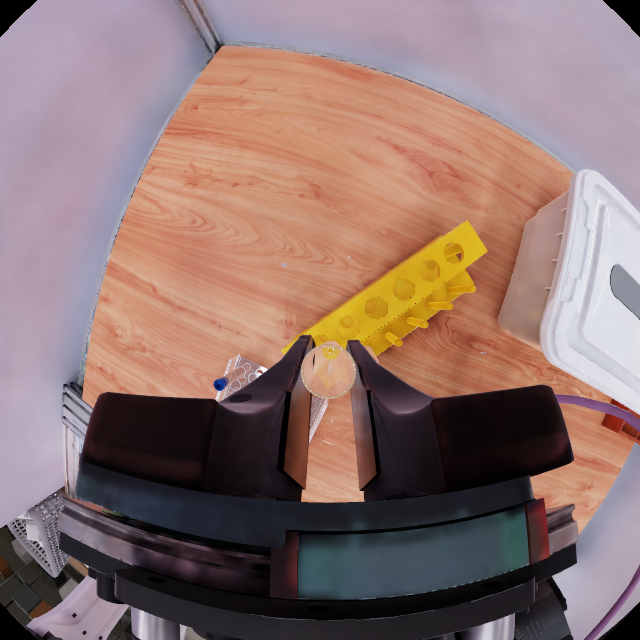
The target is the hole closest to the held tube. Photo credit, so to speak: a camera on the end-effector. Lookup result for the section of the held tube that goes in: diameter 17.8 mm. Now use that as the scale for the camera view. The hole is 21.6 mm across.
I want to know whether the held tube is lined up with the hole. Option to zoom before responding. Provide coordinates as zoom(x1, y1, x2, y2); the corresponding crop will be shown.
zoom(260, 310, 360, 410)
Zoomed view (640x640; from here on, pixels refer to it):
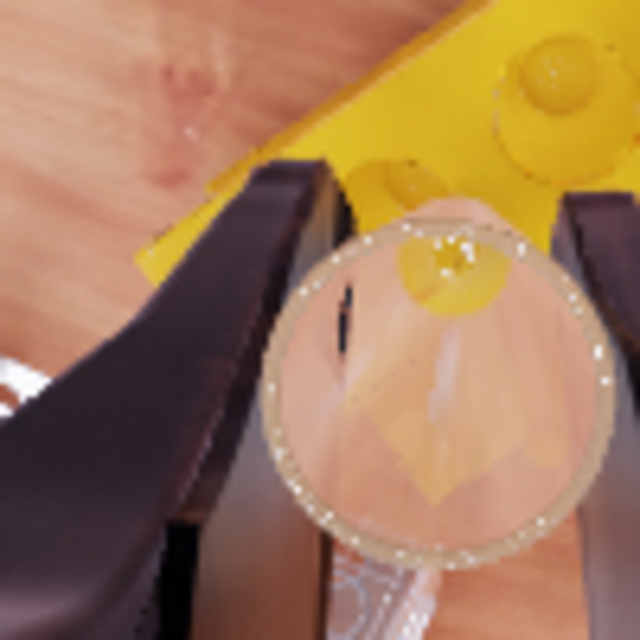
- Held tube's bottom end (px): (454, 257)
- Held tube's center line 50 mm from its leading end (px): (452, 273)
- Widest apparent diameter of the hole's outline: 147 px
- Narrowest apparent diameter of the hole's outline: 143 px
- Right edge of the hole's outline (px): (464, 234)
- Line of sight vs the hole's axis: 9 deg
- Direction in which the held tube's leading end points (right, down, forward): [0.04, 0.06, 1.00]
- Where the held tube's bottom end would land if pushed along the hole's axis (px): (455, 252)
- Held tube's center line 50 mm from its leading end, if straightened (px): (439, 324)
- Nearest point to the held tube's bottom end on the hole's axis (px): (388, 237)

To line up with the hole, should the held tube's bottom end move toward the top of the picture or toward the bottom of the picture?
Up

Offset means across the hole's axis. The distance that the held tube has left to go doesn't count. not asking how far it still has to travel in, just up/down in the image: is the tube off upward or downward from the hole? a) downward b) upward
a

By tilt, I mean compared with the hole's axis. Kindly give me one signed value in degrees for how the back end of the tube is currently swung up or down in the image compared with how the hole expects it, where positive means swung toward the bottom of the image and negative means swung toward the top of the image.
-7°

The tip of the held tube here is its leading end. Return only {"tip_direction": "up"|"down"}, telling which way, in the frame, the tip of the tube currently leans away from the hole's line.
{"tip_direction": "down"}

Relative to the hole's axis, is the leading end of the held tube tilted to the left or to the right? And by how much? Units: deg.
Left, 2 deg

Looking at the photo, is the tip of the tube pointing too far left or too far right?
It's pointing too far left.
